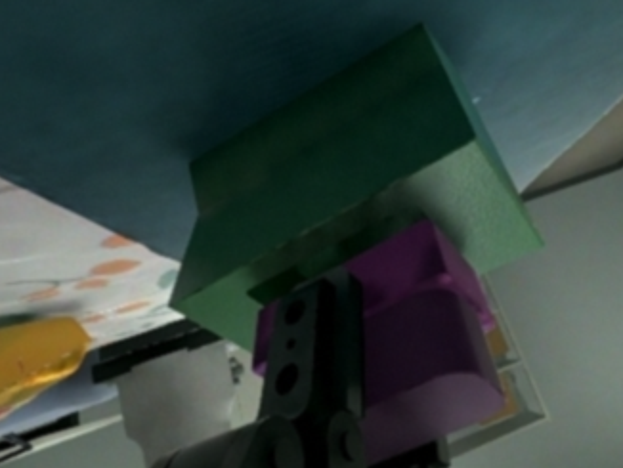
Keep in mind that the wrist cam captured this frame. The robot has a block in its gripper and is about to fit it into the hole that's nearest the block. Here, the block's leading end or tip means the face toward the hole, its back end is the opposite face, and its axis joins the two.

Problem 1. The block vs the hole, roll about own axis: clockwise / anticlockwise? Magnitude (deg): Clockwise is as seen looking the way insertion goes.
0°

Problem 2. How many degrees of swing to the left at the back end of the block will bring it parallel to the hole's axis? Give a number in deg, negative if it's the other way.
2

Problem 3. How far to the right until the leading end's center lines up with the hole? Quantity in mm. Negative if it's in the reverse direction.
-3.4

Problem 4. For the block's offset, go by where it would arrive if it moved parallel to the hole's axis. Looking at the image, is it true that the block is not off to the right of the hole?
No

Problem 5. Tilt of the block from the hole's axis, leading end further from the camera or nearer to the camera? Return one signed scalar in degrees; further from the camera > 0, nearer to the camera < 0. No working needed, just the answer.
1

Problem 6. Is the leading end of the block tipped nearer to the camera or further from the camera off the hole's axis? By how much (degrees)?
1° further

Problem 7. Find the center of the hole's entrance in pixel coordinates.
[355, 277]

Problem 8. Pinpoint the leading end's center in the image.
[367, 292]

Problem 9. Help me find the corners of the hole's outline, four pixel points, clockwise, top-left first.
[242, 292], [415, 201], [467, 263], [309, 336]

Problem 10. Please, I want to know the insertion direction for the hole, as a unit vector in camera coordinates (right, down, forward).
[-0.08, -0.61, 0.79]

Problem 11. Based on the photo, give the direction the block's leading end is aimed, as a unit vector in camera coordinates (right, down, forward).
[-0.11, -0.59, 0.80]

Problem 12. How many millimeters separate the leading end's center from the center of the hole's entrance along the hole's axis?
6.6 mm

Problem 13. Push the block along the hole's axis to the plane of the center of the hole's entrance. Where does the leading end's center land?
[365, 275]
